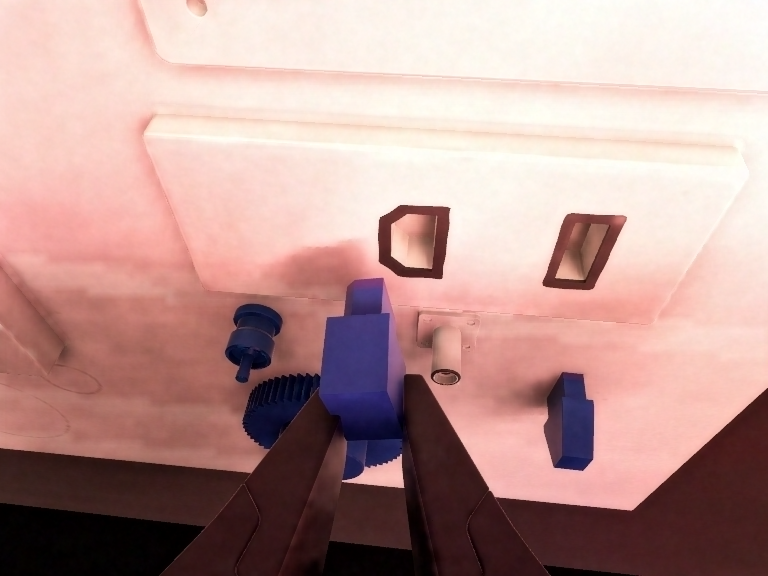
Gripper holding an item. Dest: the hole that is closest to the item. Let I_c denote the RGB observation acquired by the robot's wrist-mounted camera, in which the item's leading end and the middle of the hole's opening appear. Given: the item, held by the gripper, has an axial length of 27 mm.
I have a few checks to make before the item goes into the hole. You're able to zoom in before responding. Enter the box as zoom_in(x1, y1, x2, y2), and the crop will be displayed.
zoom_in(210, 120, 570, 480)
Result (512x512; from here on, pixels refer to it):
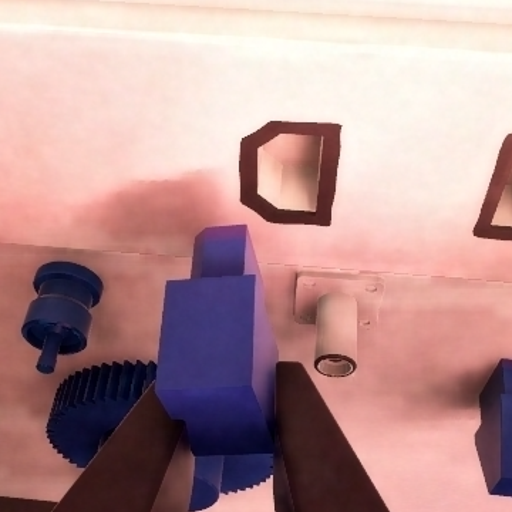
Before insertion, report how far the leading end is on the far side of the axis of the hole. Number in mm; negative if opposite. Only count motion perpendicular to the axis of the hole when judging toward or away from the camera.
3.4
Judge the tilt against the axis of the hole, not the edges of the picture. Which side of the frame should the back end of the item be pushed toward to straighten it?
Left
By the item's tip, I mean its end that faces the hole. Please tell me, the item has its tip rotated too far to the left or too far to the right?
Too far to the left.
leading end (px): [230, 259]
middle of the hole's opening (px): [288, 176]
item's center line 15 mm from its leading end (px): [225, 347]
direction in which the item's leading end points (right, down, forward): [0.03, -0.80, 0.60]
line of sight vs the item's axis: 54 degrees
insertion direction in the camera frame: [0.10, -0.78, 0.62]
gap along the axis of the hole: 15.4 mm
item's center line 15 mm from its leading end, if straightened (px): [218, 345]
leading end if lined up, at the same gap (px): [281, 252]
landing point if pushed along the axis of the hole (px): [240, 185]
